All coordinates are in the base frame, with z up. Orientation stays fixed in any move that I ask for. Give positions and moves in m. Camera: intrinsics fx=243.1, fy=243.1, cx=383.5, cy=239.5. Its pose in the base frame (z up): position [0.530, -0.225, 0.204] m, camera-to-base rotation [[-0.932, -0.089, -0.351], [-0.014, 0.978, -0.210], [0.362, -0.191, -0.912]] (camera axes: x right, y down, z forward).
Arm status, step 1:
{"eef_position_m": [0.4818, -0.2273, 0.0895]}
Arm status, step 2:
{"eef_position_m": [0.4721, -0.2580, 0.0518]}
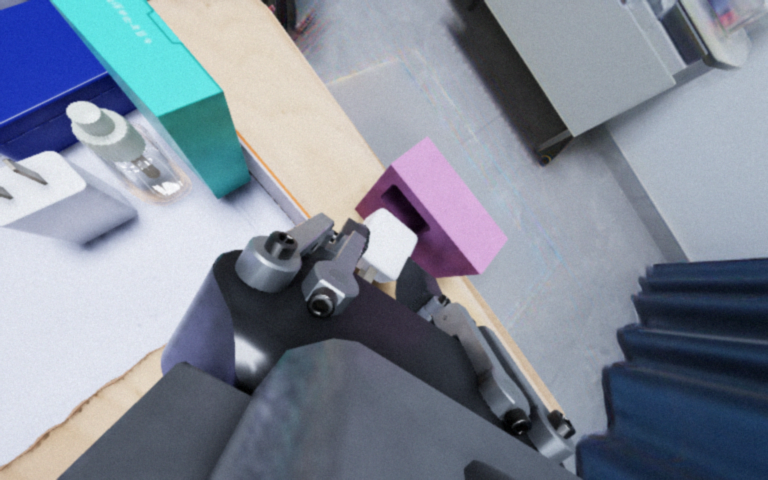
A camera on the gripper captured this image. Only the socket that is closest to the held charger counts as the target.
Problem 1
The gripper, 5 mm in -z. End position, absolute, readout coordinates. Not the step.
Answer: [0.4721, -0.2580, 0.0468]
